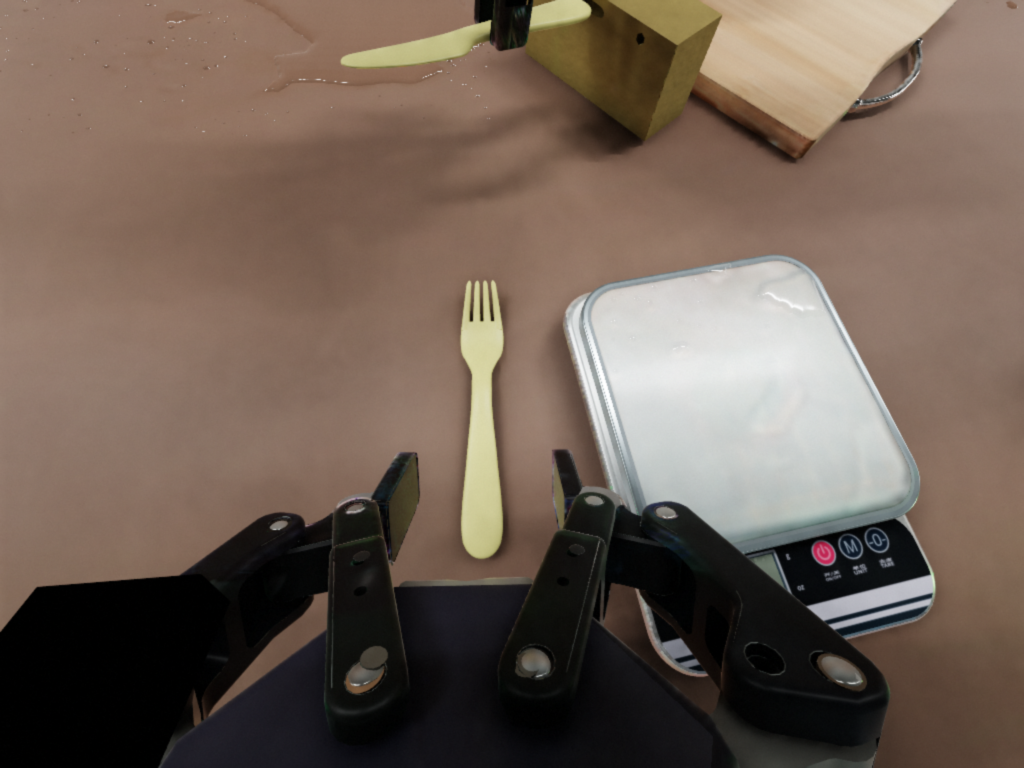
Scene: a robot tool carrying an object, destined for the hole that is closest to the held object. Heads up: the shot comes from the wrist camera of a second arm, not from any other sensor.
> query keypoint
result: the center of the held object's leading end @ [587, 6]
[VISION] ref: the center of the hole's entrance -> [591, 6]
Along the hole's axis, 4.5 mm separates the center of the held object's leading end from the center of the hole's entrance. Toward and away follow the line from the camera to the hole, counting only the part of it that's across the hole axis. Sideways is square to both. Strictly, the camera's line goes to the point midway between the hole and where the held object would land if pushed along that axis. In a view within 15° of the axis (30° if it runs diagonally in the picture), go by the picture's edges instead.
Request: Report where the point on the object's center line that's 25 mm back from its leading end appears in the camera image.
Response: [558, 13]

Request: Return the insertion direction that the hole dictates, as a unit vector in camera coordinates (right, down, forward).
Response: [0.74, -0.63, 0.23]

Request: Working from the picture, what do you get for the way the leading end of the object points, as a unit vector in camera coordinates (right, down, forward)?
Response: [0.82, -0.47, 0.31]

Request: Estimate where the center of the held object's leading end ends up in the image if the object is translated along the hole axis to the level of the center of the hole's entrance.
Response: [592, 3]

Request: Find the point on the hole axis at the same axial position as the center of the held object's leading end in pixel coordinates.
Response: [586, 9]

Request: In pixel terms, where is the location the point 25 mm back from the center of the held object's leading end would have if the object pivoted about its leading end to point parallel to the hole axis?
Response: [560, 22]

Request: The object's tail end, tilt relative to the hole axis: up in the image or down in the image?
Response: up

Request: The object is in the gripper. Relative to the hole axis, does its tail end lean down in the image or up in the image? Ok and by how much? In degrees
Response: 11 degrees up

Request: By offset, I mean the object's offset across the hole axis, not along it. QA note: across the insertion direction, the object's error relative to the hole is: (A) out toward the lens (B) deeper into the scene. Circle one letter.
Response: A

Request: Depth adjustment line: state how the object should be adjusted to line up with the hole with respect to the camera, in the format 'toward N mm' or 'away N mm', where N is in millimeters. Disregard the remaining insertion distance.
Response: away 1.7 mm
